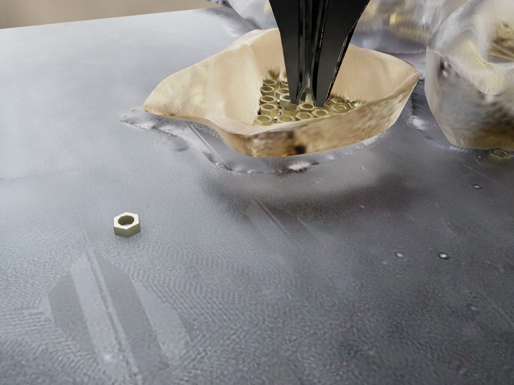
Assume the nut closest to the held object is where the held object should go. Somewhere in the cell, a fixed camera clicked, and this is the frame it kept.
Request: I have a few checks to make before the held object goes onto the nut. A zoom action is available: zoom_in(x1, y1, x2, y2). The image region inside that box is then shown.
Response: zoom_in(250, 40, 350, 140)
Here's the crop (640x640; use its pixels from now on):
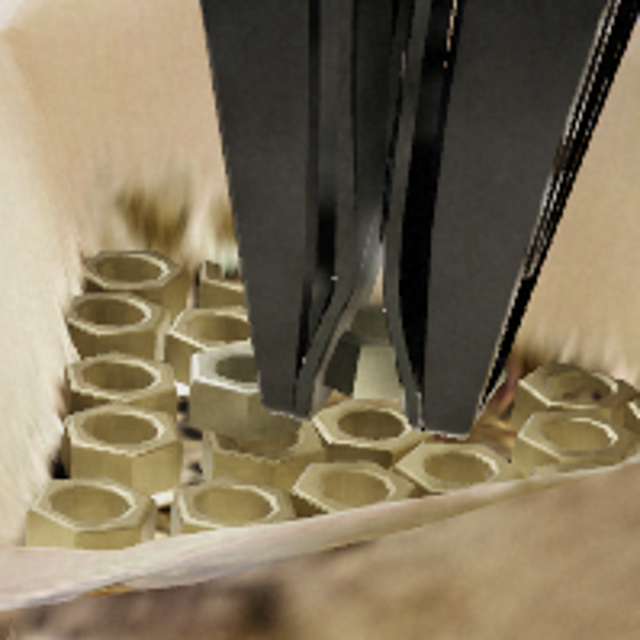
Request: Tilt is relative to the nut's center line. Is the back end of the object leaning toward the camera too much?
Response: No
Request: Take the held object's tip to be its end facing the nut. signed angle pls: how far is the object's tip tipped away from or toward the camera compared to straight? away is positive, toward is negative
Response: -3.2°
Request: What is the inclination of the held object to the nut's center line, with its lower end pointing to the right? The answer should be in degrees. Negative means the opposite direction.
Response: -2.8
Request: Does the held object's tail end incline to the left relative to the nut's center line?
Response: No
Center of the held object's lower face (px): (367, 377)
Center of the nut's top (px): (354, 486)
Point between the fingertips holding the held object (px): (376, 358)
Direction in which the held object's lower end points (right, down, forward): [-0.09, 0.83, 0.55]
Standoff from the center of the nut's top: 8.2 mm
